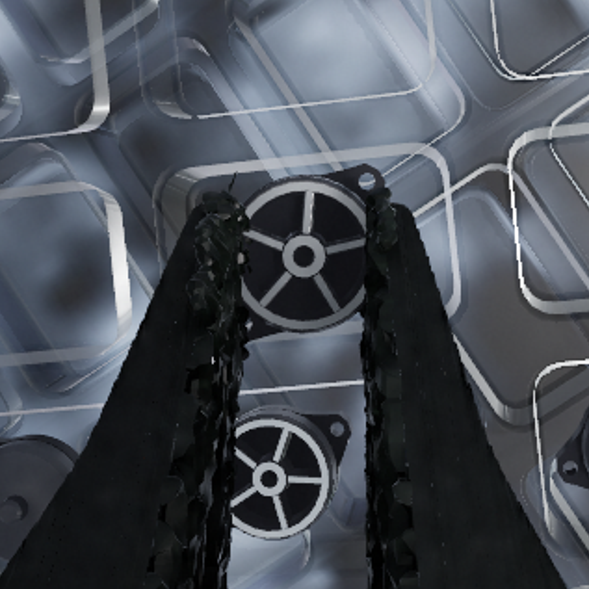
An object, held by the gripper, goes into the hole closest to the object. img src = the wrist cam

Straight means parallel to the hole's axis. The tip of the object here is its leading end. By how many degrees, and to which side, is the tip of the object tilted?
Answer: 7° to the left

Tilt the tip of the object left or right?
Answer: Right

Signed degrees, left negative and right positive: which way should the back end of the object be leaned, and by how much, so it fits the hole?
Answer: -7°

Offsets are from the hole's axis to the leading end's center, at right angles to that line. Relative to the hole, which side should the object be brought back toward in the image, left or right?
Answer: Left
